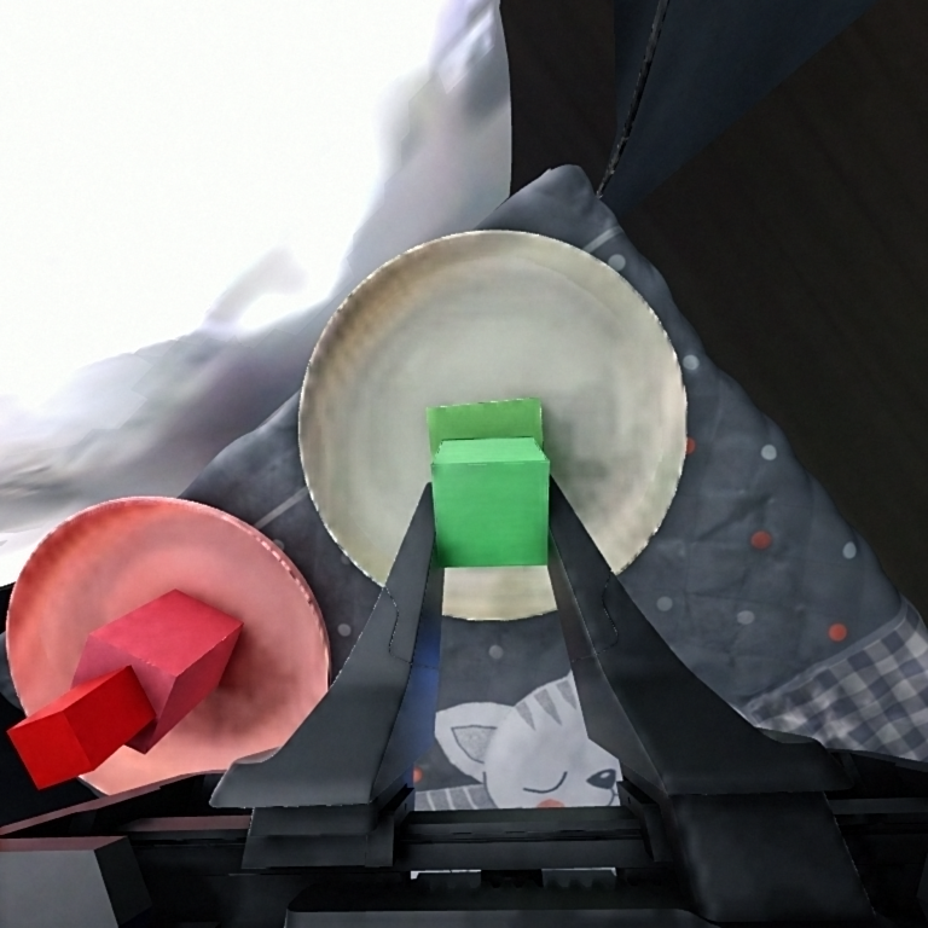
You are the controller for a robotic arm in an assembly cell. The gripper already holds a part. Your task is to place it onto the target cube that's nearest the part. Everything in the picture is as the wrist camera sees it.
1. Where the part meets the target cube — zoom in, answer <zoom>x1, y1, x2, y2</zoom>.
<zoom>370, 370, 630, 630</zoom>
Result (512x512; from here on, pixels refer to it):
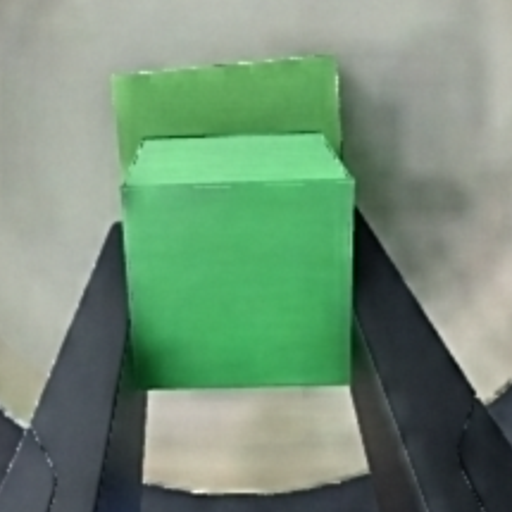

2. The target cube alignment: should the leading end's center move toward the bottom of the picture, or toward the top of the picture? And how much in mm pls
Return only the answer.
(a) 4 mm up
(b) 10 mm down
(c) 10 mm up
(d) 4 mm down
a

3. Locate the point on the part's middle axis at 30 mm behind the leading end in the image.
(240, 286)

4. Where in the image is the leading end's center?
(233, 217)

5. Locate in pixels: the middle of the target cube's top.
(231, 176)

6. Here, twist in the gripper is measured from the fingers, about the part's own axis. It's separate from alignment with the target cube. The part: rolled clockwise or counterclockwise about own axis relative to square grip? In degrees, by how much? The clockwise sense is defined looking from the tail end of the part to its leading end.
Clockwise, 3°

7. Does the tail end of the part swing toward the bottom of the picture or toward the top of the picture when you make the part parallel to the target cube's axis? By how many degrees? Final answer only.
Up, 10°

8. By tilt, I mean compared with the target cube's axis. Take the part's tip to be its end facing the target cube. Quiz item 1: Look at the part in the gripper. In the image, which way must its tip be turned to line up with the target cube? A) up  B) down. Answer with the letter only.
B

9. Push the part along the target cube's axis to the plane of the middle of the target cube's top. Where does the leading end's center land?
(233, 195)

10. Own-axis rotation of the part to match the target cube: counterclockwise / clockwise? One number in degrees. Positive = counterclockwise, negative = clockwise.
3

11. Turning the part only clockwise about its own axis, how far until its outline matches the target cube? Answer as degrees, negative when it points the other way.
-3

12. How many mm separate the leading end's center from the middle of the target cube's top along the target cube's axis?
Unclear when looking along the axis: roughly 30 to 46 mm. A look from the side would settle it.

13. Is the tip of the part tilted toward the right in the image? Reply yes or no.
no

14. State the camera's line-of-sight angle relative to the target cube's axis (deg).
6°

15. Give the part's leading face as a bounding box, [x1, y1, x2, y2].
[141, 129, 321, 299]
